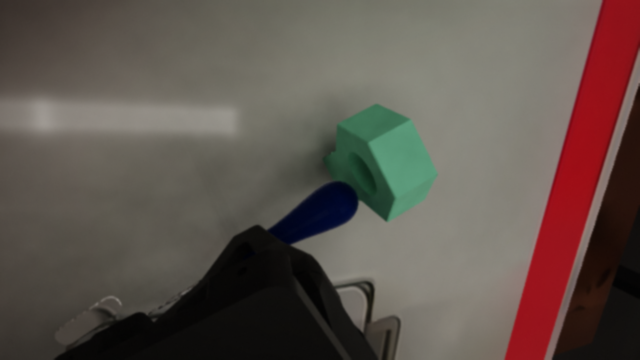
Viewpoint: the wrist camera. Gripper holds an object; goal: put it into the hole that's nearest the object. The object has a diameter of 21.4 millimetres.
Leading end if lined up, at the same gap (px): (355, 177)
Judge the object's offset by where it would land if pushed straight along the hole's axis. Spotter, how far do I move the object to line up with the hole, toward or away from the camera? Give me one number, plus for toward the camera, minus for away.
+10.8 mm
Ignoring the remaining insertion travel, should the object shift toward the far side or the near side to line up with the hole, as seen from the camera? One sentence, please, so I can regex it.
It should shift toward the near side.
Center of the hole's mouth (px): (361, 174)
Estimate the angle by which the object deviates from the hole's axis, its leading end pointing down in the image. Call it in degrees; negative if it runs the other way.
-1
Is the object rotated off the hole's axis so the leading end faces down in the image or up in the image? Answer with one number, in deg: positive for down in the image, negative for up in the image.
-1
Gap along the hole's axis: 3.3 mm
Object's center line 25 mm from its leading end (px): (310, 218)
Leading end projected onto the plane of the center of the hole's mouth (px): (361, 187)
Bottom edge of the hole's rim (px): (374, 195)
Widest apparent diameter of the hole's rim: 50 px
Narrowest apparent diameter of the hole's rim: 17 px
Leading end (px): (355, 191)
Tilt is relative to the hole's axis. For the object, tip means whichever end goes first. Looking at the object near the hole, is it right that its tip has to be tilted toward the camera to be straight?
No
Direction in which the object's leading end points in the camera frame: [0.86, -0.51, 0.03]
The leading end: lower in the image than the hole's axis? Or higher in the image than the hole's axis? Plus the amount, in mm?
5.4 mm lower
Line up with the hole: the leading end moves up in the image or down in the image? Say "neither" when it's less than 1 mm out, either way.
Up
